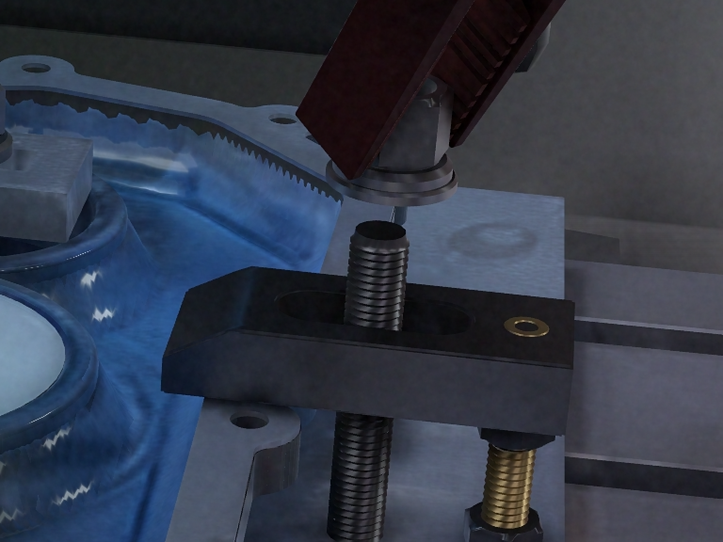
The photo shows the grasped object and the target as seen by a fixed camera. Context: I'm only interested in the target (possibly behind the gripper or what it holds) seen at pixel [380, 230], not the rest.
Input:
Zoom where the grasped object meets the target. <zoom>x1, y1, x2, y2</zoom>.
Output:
<zoom>290, 40, 530, 280</zoom>
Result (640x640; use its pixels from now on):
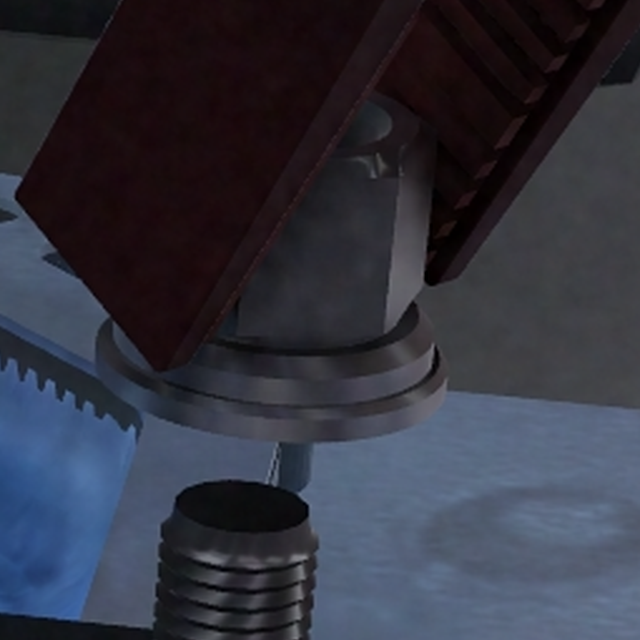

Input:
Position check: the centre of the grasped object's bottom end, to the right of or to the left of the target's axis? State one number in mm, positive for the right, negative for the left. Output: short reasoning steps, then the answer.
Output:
Leading end at [270, 375], target at [242, 506]
Gap along the axis ≈ 15.5 mm
Pushed straight on, it lands at [256, 532]
Its miss has a component of 16.5 px to the right
Scale that way ≈ 10.89 px/mm
Offset = 16.5 / 10.89 = 1.5 mm
Answer: 1.5

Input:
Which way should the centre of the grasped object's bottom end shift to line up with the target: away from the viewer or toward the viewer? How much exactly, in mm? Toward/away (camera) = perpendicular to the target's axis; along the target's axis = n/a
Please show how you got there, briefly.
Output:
Leading end at [270, 375], target at [242, 506]
Gap along the axis ≈ 15.5 mm
Pushed straight on, it lands at [256, 532]
Its miss has a component of 24.3 px toward the viewer
Scale that way ≈ 4.24 px/mm
Offset = 24.3 / 4.24 = 5.7 mm
Answer: 5.7 mm away

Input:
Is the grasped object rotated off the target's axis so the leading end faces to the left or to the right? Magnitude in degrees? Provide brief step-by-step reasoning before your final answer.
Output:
Leading end at [270, 375]
10 mm back along its center line: [279, 272]
If it were straight, that would be at [278, 272]
The difference has a component of 1.0 px to the right
At about 11.11 px/mm, that's 1.0 / 11.11 = 0.1 mm
Its rear end leans asin(0.1 / 10) = 1° that way, so its leading end points to the left
Answer: 1° left

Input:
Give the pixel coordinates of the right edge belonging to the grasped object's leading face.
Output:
[445, 392]

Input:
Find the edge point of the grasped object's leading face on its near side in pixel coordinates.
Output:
[264, 441]

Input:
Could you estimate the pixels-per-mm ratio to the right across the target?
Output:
10.8

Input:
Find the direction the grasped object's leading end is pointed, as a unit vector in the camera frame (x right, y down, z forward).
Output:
[-0.08, 0.91, 0.40]
